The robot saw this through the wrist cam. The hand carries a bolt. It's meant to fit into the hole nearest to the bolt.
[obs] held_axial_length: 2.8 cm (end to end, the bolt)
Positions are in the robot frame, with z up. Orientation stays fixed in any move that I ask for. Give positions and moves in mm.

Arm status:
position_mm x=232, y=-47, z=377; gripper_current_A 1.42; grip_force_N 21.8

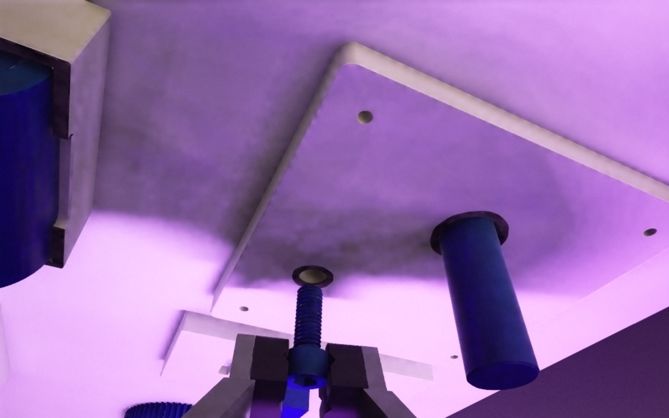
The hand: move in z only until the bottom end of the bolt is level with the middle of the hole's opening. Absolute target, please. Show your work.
Now at x=232, y=-47, z=377
Move by x=0, y=0, z=-4
x: 232 + 0 = 232
y: -47 + 0 = -47
z: 377 - 4 = 373
Final answer: x=232, y=-47, z=373
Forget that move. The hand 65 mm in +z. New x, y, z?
x=232, y=-47, z=442
